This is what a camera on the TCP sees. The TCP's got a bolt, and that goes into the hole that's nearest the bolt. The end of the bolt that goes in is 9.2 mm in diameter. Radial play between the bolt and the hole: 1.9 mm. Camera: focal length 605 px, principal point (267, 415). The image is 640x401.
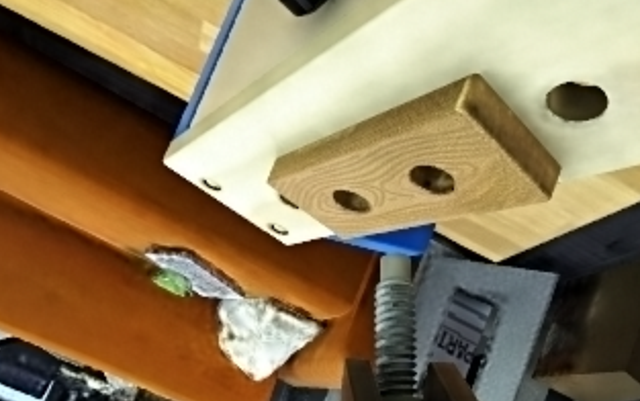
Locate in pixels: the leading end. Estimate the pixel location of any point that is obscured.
(395, 258)

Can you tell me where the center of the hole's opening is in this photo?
(431, 180)

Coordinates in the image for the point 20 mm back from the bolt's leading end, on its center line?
(395, 325)

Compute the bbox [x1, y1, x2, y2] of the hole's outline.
[409, 166, 454, 193]

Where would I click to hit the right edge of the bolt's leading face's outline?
(410, 258)

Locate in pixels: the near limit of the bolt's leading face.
(397, 251)

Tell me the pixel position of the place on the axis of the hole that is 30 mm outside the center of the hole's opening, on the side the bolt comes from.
(395, 274)

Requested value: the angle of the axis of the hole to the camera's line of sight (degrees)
60

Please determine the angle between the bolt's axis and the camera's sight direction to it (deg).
65

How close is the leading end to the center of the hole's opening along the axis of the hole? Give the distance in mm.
25.1 mm

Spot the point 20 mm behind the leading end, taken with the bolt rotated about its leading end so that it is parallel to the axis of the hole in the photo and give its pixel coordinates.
(370, 322)

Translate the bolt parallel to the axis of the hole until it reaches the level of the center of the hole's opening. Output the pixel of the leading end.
(425, 179)

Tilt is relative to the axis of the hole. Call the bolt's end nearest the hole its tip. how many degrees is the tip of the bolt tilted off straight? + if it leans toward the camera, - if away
-4°

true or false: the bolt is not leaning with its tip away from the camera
false

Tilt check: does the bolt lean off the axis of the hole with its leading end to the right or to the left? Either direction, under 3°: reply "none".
Left

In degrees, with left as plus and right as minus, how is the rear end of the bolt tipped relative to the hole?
-20°

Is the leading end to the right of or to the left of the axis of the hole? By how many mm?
1.7 mm left

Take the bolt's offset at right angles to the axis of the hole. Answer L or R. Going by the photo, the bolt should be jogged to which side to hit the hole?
R
